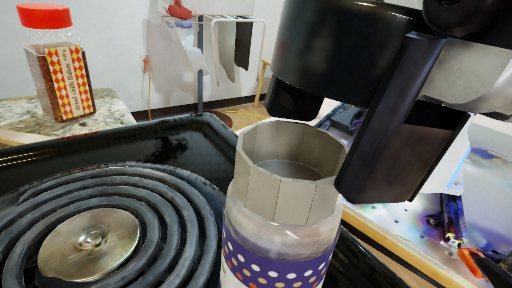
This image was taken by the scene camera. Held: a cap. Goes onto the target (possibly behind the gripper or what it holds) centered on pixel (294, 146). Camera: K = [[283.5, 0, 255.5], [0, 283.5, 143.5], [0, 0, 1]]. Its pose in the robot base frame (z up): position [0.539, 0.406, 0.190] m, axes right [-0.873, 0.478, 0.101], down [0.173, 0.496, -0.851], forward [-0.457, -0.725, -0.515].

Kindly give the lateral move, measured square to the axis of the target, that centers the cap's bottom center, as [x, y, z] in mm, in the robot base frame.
[7.5, -7.2, 0.0]

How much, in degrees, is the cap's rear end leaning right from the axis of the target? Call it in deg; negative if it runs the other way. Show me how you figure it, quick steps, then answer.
Bottom at (344, 85)
20 mm back along its center line: (371, 10)
If it were straight, that would be at (364, 9)
The difference has a component of 6.6 px right
At about 4.11 px/mm, that's 6.6 / 4.11 = 1.6 mm
Its rear end leans asin(1.6 / 20) = 5° that way, so its bottom points left
Final answer: 5

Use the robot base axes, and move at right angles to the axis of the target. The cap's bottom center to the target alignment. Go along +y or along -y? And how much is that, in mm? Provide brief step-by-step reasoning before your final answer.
Move right ≈ -10.4 mm, along [-0.71, 0.70, 0.00]
Move farther from the camera ≈ -0.2 mm, along [-0.70, -0.71, 0.00]
y: -10.4 × 0.7 + -0.2 × -0.71 = -7.1 mm
Final answer: 7.1 mm -y

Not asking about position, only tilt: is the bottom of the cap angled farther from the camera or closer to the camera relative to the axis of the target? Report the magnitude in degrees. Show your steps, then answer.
If it were straight, the cap would be seen about 73° from end-on
It's seen about 77° from end-on
Its rear end leans 77 - 73 = 4° farther from the camera, so its bottom points closer to the camera
Final answer: 4° closer

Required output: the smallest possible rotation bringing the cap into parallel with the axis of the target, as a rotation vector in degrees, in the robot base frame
[1, 6, 0]

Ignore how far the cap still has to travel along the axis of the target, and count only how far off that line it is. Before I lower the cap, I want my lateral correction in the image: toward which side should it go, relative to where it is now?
The left.
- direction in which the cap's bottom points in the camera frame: [-0.19, 0.86, 0.47]
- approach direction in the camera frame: [-0.10, 0.85, 0.52]
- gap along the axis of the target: 23.4 mm
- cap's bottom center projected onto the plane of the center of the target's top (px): (325, 153)
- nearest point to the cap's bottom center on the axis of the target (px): (308, 79)
